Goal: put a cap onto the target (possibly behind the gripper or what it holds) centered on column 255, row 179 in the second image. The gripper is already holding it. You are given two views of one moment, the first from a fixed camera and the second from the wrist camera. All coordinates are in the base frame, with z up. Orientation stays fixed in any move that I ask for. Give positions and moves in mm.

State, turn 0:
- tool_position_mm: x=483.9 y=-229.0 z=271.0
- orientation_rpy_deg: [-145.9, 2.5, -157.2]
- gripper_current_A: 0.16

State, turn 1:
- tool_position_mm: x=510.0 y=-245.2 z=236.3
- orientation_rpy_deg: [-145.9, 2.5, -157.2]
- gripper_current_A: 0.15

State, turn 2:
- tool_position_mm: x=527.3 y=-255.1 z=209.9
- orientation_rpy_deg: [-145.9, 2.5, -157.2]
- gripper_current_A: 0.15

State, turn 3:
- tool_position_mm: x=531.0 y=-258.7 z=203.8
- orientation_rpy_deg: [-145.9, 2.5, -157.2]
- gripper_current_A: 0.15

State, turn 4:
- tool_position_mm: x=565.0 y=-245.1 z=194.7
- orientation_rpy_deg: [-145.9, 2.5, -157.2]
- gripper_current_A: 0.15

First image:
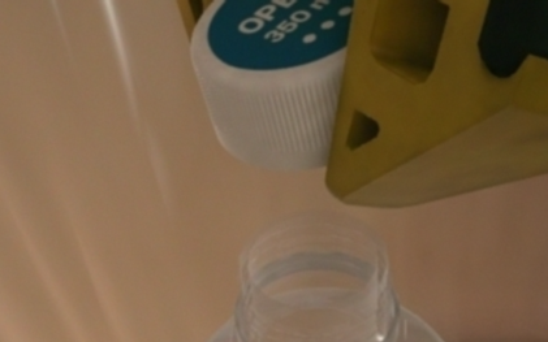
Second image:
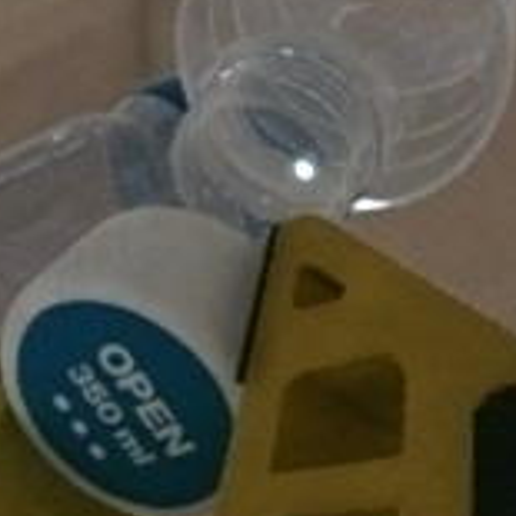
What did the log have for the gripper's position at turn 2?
x=527.3 y=-255.1 z=209.9

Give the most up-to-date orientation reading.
[-145.9, 2.5, -157.2]

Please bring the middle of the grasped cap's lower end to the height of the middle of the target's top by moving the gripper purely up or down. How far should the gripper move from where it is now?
x=0.0 y=0.0 z=-30.8

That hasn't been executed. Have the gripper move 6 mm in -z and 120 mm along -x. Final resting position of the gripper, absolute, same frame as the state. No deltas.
x=445.0 y=-245.1 z=188.7
